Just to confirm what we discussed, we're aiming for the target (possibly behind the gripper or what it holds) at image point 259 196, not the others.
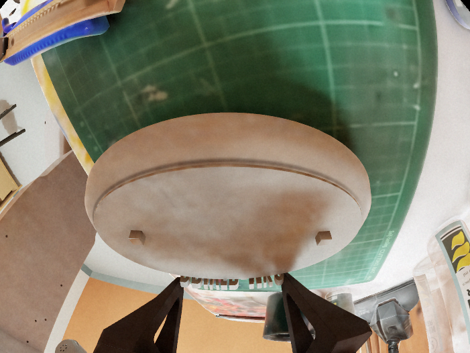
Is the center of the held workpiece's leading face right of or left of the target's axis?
Left
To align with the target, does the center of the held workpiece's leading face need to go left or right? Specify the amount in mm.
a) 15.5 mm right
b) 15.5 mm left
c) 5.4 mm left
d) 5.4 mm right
a
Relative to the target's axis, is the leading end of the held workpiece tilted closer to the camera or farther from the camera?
Closer
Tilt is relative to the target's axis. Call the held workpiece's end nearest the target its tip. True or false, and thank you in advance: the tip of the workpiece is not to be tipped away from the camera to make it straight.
False
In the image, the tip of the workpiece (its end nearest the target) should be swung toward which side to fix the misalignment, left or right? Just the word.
right
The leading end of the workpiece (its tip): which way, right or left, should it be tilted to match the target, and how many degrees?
Right, 10°
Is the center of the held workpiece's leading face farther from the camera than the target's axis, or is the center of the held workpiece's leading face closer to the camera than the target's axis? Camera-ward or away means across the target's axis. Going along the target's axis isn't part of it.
Closer
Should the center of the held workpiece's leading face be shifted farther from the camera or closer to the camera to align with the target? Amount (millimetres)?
1.8 mm farther
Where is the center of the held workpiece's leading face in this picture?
(227, 222)
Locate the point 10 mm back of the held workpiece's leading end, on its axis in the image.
(227, 239)
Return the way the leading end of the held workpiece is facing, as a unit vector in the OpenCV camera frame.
[-0.02, -0.75, 0.67]
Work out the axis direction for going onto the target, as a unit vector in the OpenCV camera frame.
[0.14, -0.66, 0.74]
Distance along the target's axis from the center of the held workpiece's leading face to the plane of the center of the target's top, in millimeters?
25.5 mm
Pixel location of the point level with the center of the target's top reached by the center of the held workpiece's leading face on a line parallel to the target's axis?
(234, 190)
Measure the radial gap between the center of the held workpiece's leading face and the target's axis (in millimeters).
15.6
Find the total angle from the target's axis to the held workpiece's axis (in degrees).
11
